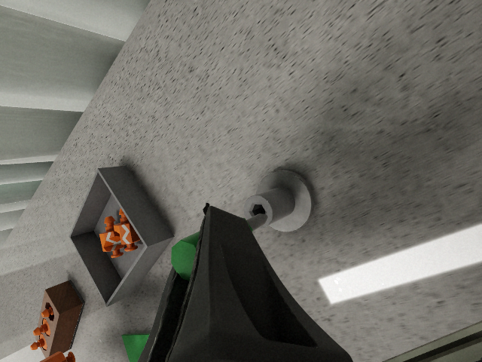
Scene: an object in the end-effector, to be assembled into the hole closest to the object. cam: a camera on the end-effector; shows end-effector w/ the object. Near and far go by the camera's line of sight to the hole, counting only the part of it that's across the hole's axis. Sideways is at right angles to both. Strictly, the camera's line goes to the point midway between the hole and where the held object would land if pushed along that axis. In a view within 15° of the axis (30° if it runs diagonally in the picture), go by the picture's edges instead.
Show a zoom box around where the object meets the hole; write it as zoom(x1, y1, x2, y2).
zoom(240, 160, 340, 260)
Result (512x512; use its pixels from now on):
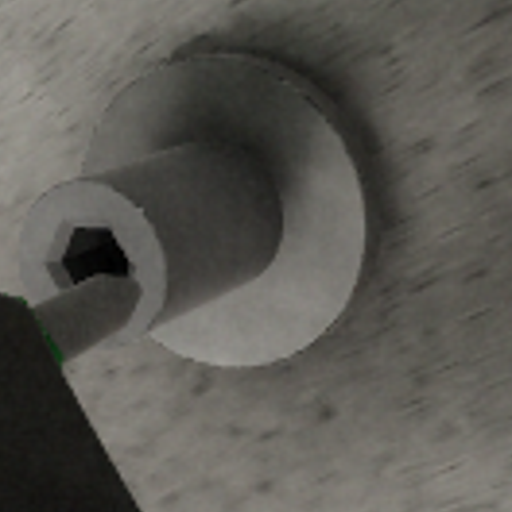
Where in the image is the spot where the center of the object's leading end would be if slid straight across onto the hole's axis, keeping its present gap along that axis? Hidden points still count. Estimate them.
x=54, y=279
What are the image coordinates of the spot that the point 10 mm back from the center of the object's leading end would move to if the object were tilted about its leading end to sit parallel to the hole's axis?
x=85, y=310
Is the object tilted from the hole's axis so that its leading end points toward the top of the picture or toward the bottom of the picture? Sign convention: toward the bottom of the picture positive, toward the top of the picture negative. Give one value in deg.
-2
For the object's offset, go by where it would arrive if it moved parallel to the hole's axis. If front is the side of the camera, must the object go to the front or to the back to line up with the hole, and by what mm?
To the back, 9.6 mm.
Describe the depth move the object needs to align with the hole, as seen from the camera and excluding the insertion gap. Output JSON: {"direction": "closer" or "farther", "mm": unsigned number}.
{"direction": "farther", "mm": 9.6}
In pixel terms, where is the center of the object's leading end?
x=131, y=289
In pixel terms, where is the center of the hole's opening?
x=89, y=265
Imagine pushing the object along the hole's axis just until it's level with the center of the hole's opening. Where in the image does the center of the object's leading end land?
x=164, y=274
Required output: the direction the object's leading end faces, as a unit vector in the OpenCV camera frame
[0.50, -0.14, 0.85]
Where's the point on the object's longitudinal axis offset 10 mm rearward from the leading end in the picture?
x=92, y=311
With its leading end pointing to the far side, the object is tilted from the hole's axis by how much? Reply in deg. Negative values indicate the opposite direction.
4
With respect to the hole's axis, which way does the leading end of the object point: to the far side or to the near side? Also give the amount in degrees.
Far side, 4°
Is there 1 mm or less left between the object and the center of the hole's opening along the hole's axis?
No
